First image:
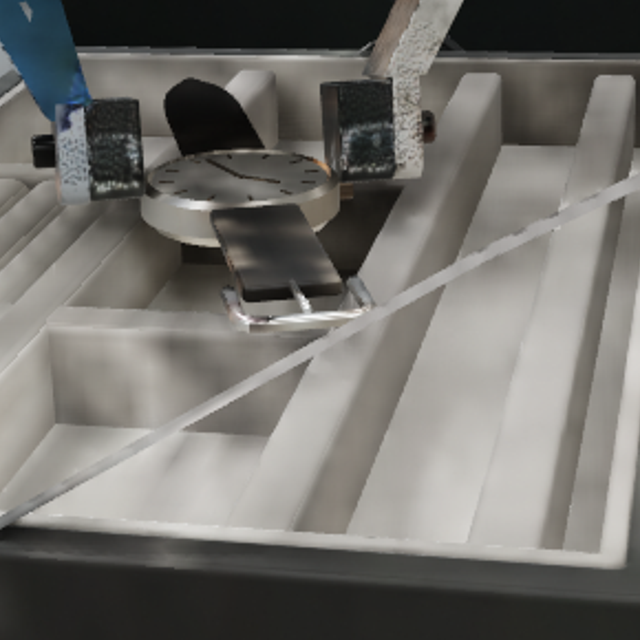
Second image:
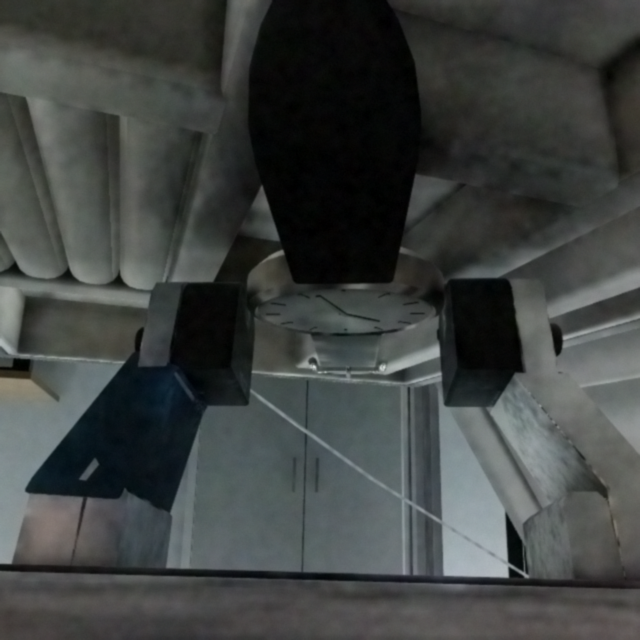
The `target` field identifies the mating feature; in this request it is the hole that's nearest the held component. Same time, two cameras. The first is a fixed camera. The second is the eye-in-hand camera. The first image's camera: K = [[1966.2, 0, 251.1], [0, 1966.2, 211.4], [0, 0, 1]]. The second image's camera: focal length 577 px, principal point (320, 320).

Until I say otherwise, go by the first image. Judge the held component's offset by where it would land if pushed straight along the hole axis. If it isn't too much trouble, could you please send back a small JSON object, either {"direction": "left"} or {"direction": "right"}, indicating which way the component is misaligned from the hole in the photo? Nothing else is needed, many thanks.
{"direction": "left"}
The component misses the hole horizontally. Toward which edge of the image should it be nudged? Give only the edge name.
right
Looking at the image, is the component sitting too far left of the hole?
Yes
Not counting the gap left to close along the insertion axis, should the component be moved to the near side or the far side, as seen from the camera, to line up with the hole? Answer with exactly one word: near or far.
near
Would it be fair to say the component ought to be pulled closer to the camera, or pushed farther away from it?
pulled
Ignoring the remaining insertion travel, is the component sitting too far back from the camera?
Yes.
